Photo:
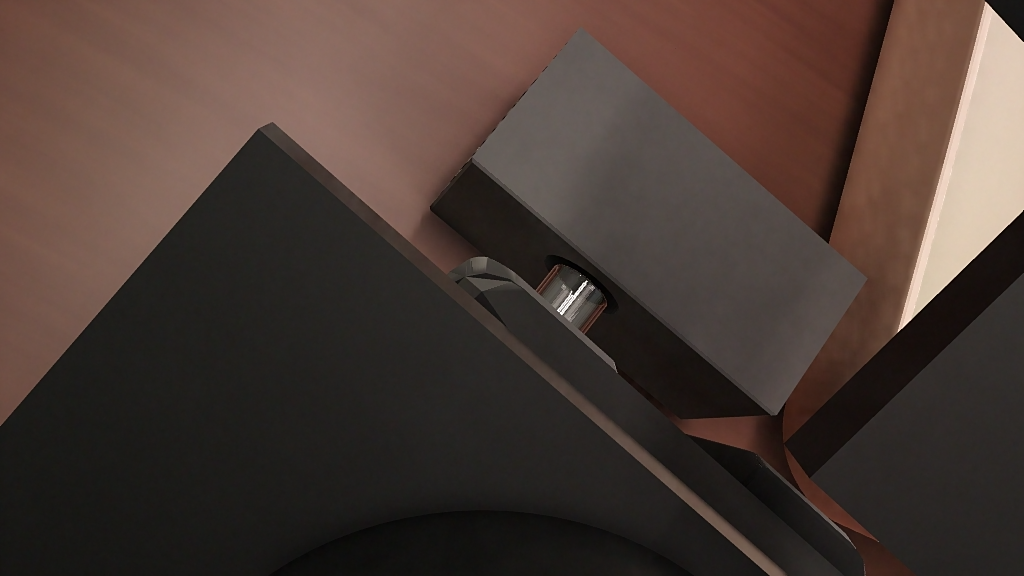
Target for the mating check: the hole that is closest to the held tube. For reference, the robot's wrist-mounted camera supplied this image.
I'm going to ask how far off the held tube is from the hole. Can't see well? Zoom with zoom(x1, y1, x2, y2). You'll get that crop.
zoom(520, 210, 660, 350)
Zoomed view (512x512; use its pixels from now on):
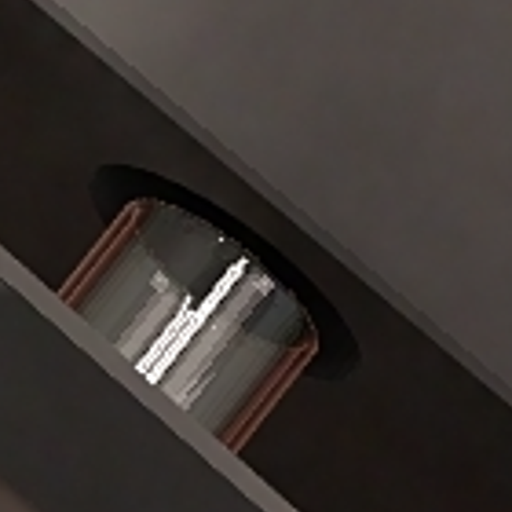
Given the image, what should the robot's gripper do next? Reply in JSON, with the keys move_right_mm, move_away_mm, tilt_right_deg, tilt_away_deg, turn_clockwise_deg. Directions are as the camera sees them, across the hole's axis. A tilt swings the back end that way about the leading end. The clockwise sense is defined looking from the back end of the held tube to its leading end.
{"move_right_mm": -0.1, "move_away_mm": 0.2, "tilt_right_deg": 1, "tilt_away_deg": 0, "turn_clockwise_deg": 0}
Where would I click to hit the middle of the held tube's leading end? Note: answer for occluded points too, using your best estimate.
[222, 276]
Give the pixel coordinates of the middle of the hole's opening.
[222, 273]
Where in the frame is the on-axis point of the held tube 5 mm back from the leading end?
[162, 352]
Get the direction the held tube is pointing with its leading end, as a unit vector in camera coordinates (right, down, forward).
[0.61, -0.75, 0.26]
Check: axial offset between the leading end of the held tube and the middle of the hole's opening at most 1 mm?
yes
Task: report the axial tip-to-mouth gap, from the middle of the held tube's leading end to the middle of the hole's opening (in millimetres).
0 mm
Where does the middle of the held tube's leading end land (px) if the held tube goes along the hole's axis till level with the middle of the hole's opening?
[224, 273]
